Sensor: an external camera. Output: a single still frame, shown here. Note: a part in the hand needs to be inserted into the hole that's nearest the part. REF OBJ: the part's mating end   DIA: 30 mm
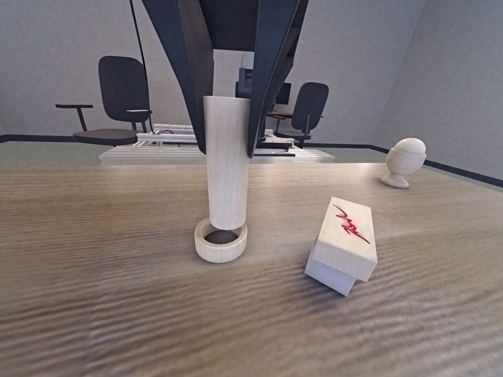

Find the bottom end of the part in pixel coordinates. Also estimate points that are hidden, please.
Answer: (228, 218)
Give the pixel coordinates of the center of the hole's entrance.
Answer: (221, 228)
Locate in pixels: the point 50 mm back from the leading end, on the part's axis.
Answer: (228, 161)
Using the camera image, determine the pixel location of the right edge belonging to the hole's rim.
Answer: (242, 228)
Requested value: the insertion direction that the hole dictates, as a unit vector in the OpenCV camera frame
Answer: [-0.08, 0.89, 0.44]
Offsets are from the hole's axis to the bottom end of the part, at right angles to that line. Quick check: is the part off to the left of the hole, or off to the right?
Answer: It's off to the right.
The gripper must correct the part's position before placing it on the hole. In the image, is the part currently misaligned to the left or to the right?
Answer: To the right
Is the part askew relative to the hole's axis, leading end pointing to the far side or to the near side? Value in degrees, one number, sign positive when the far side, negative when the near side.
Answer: -1
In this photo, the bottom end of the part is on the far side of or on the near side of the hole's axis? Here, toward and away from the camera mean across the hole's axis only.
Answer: Far side
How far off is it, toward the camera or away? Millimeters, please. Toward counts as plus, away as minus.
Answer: -8.0 mm
